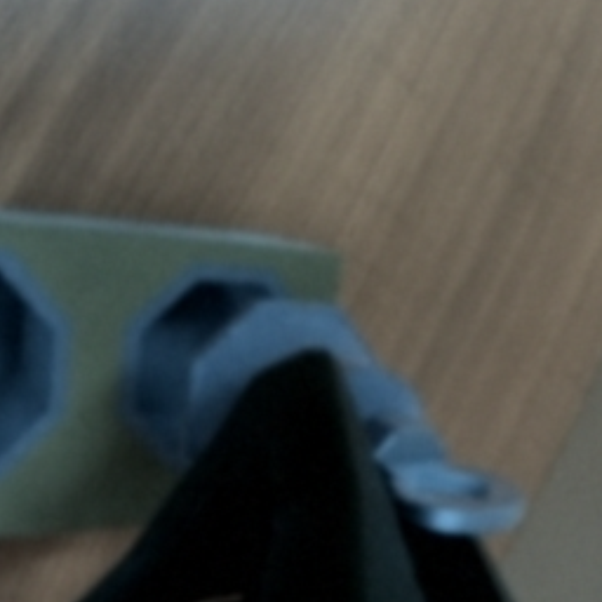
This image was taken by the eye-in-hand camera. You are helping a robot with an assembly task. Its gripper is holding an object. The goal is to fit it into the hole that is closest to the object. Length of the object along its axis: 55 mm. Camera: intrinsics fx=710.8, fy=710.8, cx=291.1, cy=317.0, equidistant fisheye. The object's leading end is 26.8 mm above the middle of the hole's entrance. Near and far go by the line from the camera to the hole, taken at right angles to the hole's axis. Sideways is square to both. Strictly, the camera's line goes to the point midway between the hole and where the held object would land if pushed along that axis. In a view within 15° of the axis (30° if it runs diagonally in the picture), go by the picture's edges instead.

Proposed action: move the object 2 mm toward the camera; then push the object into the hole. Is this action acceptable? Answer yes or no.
No. That move goes the wrong way. Swing the object's rear end 5° away from the camera, pivoting on its leading end. Shift the object 2 mm away from the camera. Then push it straight in.
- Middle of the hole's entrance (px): [221, 370]
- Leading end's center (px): [279, 406]
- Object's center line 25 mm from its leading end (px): [358, 447]
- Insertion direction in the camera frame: [-0.53, -0.20, 0.82]
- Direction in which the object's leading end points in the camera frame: [-0.48, -0.14, 0.87]
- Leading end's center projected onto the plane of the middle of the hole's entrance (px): [212, 366]
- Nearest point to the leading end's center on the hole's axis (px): [289, 410]
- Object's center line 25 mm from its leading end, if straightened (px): [367, 456]
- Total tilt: 6°
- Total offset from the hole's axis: 2 mm
